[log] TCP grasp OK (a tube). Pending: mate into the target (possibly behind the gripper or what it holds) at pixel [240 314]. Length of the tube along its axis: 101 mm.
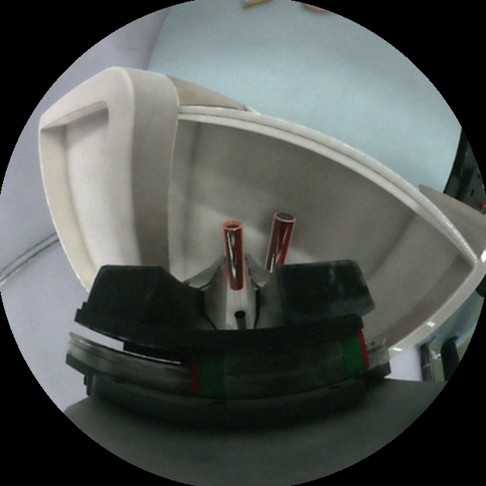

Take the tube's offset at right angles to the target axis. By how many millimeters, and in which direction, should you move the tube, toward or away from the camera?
2.4 mm away from the camera
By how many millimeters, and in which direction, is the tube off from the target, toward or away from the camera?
2.4 mm toward the camera
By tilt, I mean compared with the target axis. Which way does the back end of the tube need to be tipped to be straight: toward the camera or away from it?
The back end needs to be tipped away from the camera.
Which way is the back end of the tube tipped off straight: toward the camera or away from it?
The back end is tipped toward the camera.
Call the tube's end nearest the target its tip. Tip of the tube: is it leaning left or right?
Left.
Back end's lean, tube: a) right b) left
a
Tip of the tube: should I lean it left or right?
Right.
